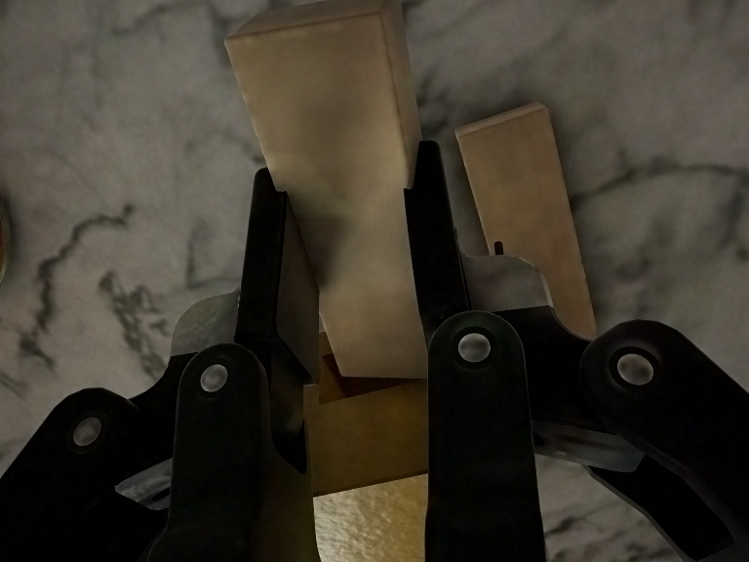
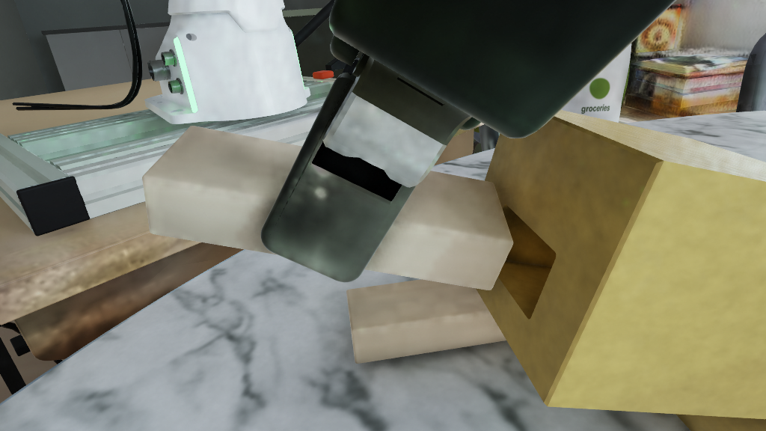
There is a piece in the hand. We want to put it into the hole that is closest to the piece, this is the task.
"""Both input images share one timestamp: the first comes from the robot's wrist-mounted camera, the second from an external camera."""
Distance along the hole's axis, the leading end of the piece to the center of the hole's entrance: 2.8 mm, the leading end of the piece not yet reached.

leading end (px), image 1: (398, 355)
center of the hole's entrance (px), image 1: (369, 366)
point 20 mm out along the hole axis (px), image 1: (339, 308)
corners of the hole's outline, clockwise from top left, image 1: (321, 355), (418, 330), (424, 379), (318, 405)
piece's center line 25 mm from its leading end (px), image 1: (377, 271)
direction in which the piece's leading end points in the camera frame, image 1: [0.20, 0.77, 0.60]
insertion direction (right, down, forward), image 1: [0.33, 0.73, 0.60]
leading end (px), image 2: (493, 233)
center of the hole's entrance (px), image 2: (516, 256)
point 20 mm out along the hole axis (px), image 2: (432, 245)
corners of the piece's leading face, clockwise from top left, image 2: (494, 181), (515, 242), (491, 292), (476, 227)
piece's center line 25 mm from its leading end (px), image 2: (390, 215)
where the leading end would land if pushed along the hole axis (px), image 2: (504, 235)
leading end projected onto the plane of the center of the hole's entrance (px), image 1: (402, 363)
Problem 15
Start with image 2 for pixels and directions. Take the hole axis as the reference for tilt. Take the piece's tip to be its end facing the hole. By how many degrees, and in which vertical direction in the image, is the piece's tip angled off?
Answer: 2° down
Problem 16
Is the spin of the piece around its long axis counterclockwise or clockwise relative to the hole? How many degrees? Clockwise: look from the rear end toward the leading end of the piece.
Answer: 13° clockwise
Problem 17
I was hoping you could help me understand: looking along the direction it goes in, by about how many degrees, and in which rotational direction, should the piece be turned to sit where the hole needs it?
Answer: 13° counterclockwise
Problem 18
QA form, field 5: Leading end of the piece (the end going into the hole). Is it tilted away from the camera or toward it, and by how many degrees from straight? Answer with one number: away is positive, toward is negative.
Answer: -8°
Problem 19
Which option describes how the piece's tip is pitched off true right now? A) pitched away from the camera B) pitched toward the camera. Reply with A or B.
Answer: B
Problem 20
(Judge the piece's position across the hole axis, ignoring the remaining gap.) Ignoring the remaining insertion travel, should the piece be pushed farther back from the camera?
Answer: No.
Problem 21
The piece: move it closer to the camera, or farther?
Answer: Closer
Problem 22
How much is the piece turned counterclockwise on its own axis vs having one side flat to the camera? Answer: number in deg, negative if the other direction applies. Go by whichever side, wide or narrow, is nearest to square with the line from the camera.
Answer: -35
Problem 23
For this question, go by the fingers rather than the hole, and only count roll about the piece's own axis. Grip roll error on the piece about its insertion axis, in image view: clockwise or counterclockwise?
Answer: clockwise
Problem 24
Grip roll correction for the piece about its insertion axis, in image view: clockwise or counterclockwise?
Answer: counterclockwise
